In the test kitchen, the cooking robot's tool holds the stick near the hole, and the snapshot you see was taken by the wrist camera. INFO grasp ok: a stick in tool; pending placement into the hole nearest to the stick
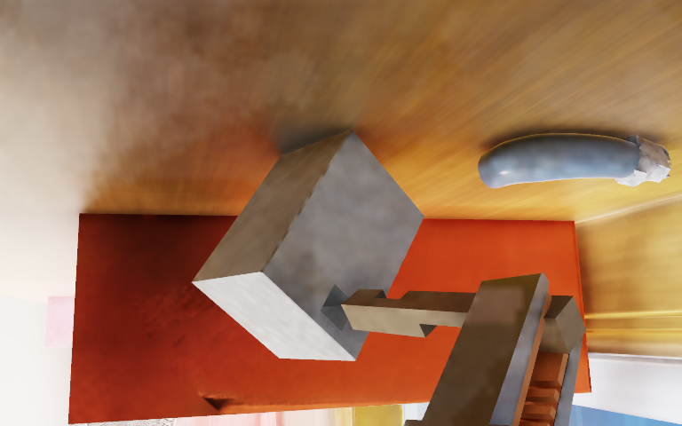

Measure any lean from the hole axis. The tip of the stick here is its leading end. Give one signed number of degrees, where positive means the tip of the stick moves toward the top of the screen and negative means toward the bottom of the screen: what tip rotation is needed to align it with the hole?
-4.7
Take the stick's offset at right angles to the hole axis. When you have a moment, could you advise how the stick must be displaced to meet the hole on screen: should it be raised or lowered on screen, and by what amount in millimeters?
Raised, 1 mm
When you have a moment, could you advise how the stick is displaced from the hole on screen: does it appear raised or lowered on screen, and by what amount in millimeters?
Lowered, 1 mm
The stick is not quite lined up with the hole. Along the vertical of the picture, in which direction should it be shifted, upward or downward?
Upward
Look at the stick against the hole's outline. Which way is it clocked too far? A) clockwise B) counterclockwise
A
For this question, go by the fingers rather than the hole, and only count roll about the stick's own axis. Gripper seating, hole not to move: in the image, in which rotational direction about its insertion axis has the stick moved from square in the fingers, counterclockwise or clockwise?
Clockwise
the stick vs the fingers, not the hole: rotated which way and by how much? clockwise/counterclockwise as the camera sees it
clockwise, 16.6°
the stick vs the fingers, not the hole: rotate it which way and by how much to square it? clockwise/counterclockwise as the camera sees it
counterclockwise, 16.6°
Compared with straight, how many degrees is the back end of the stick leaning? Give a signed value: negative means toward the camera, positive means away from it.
-3.4°
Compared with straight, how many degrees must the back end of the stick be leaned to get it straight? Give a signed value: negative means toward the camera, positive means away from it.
+3.4°
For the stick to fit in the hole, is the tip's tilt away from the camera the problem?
Yes
